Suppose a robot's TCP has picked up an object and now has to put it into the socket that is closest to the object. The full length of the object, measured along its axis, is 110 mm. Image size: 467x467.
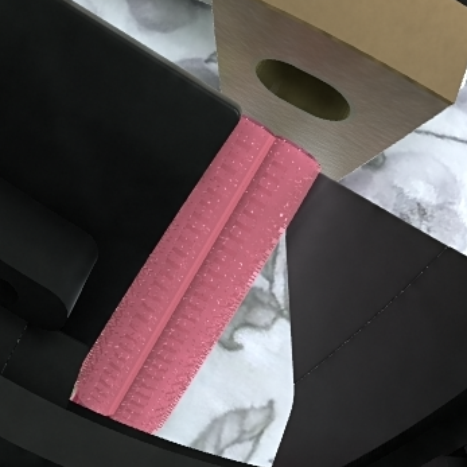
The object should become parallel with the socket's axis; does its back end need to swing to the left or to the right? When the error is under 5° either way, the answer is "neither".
neither
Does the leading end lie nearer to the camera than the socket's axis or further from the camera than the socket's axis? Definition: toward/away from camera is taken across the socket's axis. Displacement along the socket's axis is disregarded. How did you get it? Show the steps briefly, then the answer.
Leading end at [274, 137], socket at [301, 91]
Gap along the axis ≈ 17.4 mm
Pushed straight in, it lands at [305, 80]
Its miss has a component of 12.3 px nearer to the camera
Scale that way ≈ 1.45 px/mm
Offset = 12.3 / 1.45 = 8.5 mm
Answer: nearer
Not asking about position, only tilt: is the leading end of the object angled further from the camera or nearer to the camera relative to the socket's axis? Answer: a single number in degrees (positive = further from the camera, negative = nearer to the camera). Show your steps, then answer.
If it were straight, the object would be seen about 75° from end-on
It's seen about 84° from end-on
Its back end leans 84 - 75 = 9° further from the camera, so its leading end points nearer to the camera
Answer: -9
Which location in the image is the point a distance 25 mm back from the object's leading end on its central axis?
[222, 225]
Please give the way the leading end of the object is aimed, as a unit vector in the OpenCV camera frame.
[0.51, -0.86, 0.10]
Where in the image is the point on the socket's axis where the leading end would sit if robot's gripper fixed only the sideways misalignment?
[272, 145]
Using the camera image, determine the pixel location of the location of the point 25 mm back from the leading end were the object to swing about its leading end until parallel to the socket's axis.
[225, 228]
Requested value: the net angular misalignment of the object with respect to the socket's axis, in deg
9
